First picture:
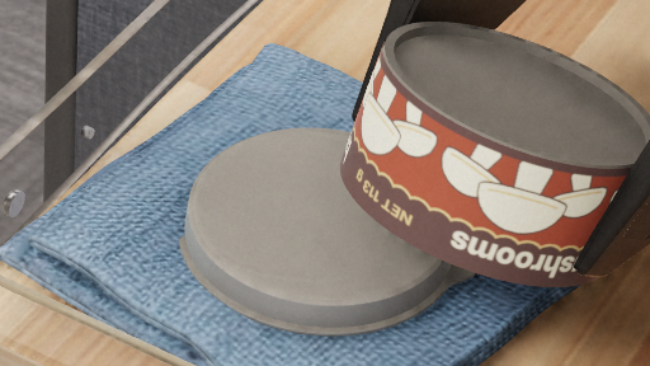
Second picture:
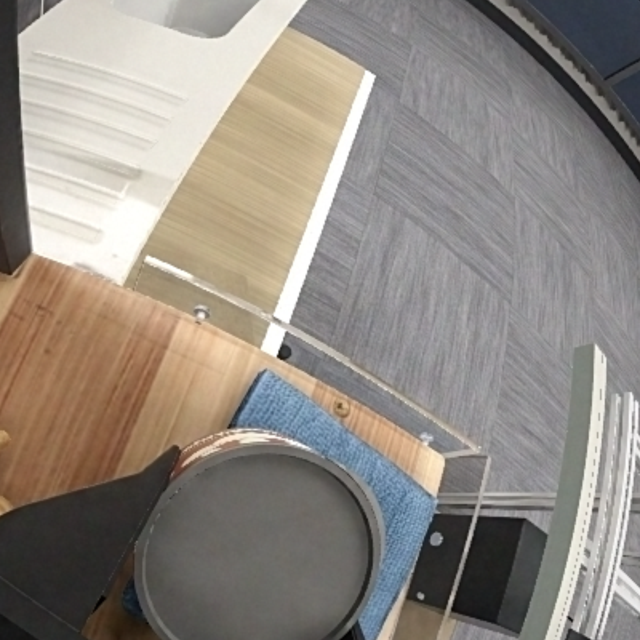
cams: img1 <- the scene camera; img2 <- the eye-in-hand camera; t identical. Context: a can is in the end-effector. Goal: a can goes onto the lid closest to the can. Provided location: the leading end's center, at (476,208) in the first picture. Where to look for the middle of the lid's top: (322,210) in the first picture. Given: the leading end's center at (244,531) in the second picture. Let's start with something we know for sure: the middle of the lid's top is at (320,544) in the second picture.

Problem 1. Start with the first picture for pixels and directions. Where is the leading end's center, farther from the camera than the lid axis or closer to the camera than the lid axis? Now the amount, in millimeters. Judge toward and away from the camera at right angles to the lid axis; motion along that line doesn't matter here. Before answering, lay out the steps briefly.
The first picture: leading end at (476,208), lid at (322,210)
The second picture: leading end at (244,531), lid at (320,544)
Let g be the gap along the axis, d the offset away from the first picture's camera, and s the offset to the right in the first picture
s ≈ 34.9 mm
In the first picture it looks 4.5 mm out along the axis: 0.75 g + 0.66 d - 0.03 s = 4.5
In the second picture it looks 0.4 mm across the axis (down is positive): 0.98 d + 0.2 s = 0.4
Solving: g = 13.3 mm, d = -6.7 mm
Answer: 6.7 mm closer
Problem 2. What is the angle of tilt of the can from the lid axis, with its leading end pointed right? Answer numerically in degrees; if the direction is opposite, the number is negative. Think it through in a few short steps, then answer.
Leading end at (476,208)
30 mm back along its center line: (522,92)
If it were straight, that would be at (494,104)
The difference has a component of 27.4 px right
At about 4.57 px/mm, that's 27.4 / 4.57 = 6.0 mm
Its tail end leans asin(6.0 / 30) = 12° that way, so its leading end points left
Answer: -12
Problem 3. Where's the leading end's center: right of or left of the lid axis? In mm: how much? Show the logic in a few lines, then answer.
Leading end at (476,208), lid at (322,210)
Gap along the axis ≈ 12.9 mm
Pushed straight on, it lands at (469,250)
Its miss has a component of 151.1 px right
Scale that way ≈ 4.33 px/mm
Offset = 151.1 / 4.33 = 34.9 mm
Answer: 34.9 mm right
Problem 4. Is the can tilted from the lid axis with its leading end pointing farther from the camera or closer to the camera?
closer
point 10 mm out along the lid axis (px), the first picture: (326,177)
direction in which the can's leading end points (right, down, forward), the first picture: [-0.31, 0.86, 0.41]
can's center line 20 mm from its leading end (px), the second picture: (255,556)
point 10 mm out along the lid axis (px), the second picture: (334,546)
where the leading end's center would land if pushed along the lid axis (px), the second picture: (230,529)
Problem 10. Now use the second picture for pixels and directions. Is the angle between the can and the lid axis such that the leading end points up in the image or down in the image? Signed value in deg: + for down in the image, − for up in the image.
-18
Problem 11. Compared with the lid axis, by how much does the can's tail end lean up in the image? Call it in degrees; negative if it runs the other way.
-18
